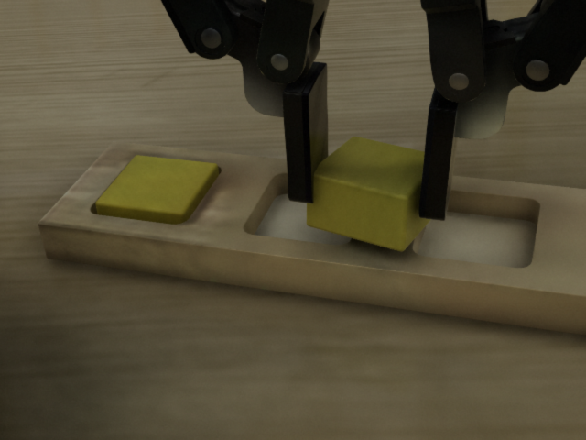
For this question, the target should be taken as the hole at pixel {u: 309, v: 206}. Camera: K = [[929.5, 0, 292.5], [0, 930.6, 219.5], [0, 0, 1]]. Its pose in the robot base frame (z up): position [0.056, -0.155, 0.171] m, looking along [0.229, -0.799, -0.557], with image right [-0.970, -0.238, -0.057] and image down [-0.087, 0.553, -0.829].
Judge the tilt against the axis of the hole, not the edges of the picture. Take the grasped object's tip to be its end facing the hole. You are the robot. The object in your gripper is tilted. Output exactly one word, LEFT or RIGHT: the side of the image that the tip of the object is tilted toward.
LEFT

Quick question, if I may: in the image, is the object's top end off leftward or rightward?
It is off 4° rightward.

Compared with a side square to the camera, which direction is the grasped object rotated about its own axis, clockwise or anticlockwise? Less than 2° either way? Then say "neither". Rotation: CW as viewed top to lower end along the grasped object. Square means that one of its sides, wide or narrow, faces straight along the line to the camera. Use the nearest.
clockwise

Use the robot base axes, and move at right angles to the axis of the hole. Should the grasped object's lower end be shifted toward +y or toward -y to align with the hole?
-y

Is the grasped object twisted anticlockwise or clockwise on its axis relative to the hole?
clockwise

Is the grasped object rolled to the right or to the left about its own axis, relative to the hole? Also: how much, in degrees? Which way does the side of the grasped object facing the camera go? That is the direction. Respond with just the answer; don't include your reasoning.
left, 12°

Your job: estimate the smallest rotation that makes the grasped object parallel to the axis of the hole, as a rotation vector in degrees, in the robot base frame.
[-6, 3, 0]

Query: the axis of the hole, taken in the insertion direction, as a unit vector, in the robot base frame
[0.00, 0.00, -1.00]

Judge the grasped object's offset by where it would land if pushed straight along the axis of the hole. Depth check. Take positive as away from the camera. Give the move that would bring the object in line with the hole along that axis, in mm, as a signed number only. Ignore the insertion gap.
+13.2

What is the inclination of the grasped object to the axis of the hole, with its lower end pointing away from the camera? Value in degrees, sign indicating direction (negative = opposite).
-5

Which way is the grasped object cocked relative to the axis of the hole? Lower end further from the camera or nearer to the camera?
nearer

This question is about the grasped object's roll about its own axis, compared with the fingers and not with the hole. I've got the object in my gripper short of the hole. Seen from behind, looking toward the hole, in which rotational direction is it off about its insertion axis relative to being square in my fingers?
Clockwise

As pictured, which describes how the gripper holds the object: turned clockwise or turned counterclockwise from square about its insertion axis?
It's held turned clockwise from square.
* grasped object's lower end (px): (375, 217)
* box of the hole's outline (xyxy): [239, 171, 375, 246]
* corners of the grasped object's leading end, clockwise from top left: (304, 227), (350, 185), (442, 208), (403, 254)
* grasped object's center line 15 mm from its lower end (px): (377, 171)
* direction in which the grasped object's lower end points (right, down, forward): [-0.01, 0.88, 0.48]
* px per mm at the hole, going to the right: 3.2
